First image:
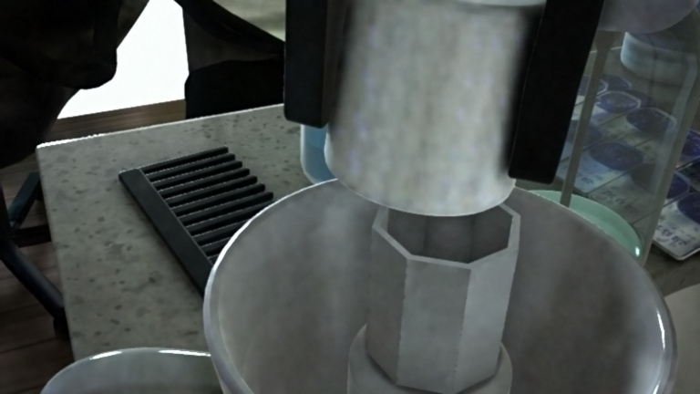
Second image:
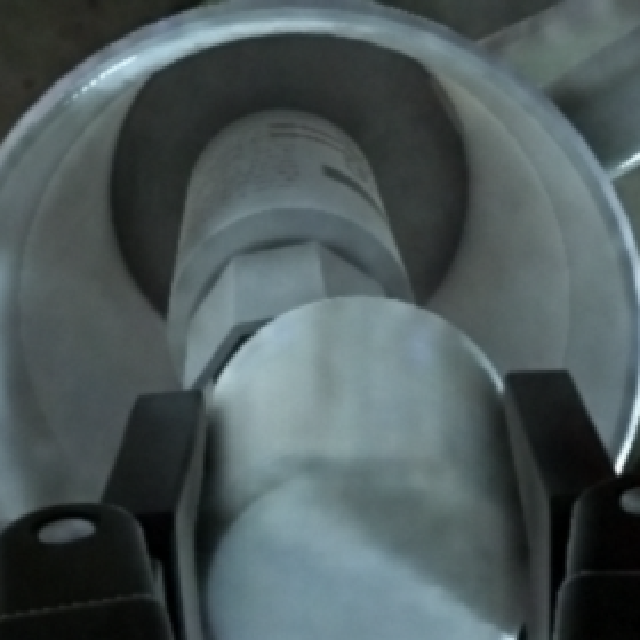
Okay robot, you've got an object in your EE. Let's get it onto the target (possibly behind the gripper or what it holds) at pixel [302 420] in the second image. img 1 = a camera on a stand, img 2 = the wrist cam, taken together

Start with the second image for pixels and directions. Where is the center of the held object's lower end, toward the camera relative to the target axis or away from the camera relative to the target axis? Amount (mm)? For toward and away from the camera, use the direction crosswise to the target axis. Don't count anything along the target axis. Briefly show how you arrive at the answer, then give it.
The second image: leading end at (358, 430), target at (302, 420)
The first image: leading end at (417, 172), target at (447, 221)
Let g be the gap along the axis, d the offset away from the second image's camera, and s the offset to the right in the second image
s ≈ 6.3 mm
In the second image it looks 1.7 mm out along the axis: 0.35 g + 0.94 d - 0.04 s = 1.7
In the first image it looks 8.1 mm out along the axis: 0.82 g + 0.56 d + 0.05 s = 8.1
Solving: g = 10.8 mm, d = -2.0 mm
Final answer: 2.0 mm toward
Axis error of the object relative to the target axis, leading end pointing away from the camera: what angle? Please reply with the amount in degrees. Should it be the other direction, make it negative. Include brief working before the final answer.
Leading end at (358, 430)
30 mm back along its center line: (361, 572)
If it were straight, that would be at (381, 539)
The difference has a component of 30.7 px away from the camera
At about 9.37 px/mm, that's 30.7 / 9.37 = 3.3 mm
Its back end leans asin(3.3 / 30) = 6° that way, so its leading end points toward the camera
Final answer: -6
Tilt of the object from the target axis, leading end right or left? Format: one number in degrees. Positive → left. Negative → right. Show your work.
Leading end at (358, 430)
30 mm back along its center line: (361, 572)
If it were straight, that would be at (381, 539)
The difference has a component of 24.0 px left
At about 10.36 px/mm, that's 24.0 / 10.36 = 2.3 mm
Its back end leans asin(2.3 / 30) = 4° that way, so its leading end points right
Final answer: -4
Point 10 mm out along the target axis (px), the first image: (452, 176)
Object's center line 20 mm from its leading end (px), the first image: (437, 66)
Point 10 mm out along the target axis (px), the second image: (306, 451)
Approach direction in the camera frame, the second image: [-0.09, -0.37, 0.93]
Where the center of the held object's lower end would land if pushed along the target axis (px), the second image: (352, 398)
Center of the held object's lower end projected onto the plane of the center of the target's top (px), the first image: (412, 220)
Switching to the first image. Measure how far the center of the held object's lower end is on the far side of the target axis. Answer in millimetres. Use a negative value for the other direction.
-1.1
